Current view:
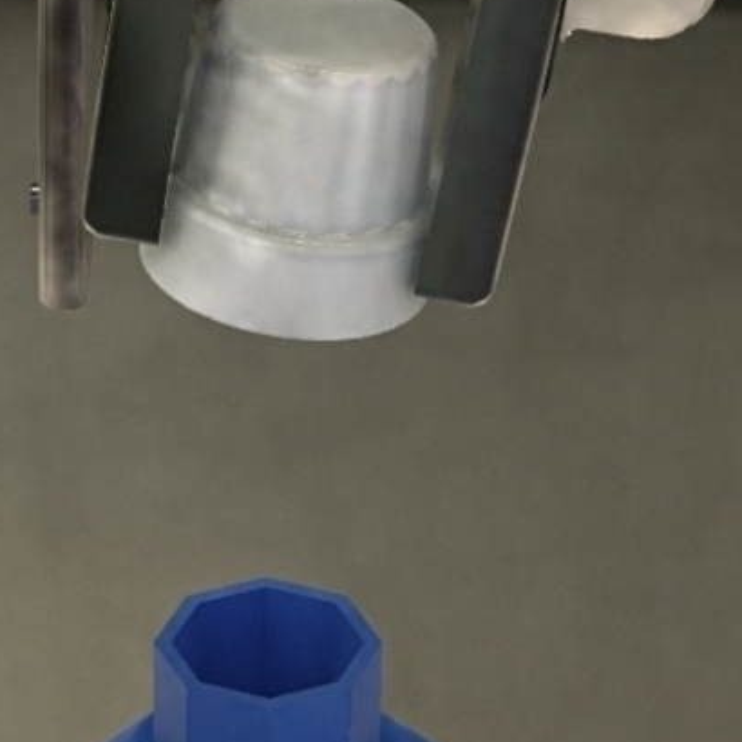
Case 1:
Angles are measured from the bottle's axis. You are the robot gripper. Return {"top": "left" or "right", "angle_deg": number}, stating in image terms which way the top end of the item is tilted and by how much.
{"top": "right", "angle_deg": 9}
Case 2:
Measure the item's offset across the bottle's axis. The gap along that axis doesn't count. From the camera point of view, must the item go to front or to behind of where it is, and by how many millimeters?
To front, 2.6 mm
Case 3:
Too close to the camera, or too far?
Too far.
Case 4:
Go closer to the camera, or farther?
Closer.
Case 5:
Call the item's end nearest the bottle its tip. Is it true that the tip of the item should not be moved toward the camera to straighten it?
Yes
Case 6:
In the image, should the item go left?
Yes
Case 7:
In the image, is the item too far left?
No
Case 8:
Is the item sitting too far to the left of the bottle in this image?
No
